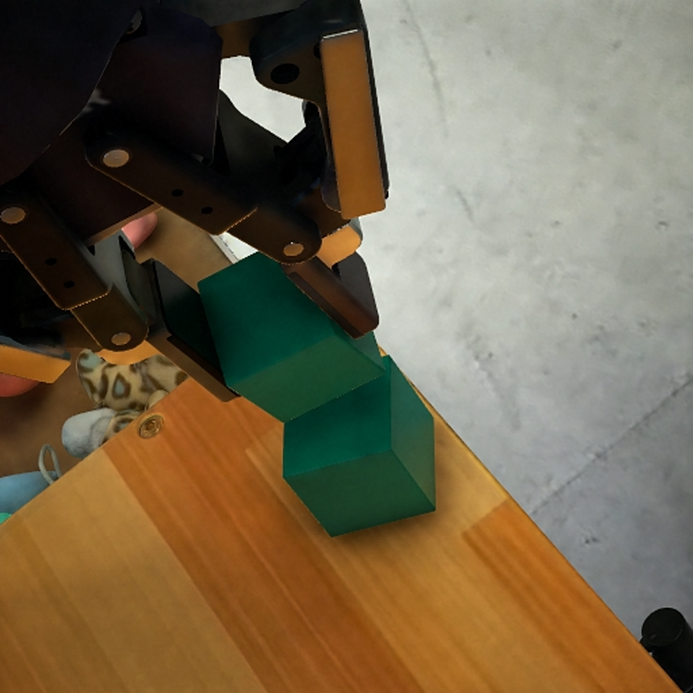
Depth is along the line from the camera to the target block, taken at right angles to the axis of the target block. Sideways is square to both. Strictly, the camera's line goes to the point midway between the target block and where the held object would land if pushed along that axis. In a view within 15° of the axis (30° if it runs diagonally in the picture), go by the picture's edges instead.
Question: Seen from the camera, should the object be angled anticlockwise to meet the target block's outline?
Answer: No
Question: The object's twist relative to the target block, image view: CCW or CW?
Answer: CCW
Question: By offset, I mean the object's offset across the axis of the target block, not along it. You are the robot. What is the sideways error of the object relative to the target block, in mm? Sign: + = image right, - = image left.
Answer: +6 mm
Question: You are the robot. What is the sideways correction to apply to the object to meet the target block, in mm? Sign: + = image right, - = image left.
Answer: -6 mm
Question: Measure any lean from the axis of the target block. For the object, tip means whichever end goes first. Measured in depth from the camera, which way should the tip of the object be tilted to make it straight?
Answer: Toward the camera
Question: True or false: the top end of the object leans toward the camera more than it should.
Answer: True
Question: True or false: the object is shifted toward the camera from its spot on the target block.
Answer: False
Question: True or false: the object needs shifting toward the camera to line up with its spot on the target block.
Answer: True
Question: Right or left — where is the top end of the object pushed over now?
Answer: It is pushed over to the left.
